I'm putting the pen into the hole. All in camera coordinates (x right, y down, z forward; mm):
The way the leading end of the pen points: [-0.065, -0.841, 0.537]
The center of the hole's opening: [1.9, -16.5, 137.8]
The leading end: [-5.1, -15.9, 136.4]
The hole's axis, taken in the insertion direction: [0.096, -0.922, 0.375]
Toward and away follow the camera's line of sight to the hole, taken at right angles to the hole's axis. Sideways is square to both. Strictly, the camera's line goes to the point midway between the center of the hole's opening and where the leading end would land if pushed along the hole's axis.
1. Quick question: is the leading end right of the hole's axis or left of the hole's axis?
Left
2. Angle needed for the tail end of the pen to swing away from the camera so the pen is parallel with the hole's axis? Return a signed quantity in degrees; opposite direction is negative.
+11.1
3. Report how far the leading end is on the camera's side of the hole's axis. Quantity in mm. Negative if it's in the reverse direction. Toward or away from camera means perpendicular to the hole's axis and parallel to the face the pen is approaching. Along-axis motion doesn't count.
+0.7
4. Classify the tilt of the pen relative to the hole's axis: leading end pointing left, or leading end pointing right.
Left
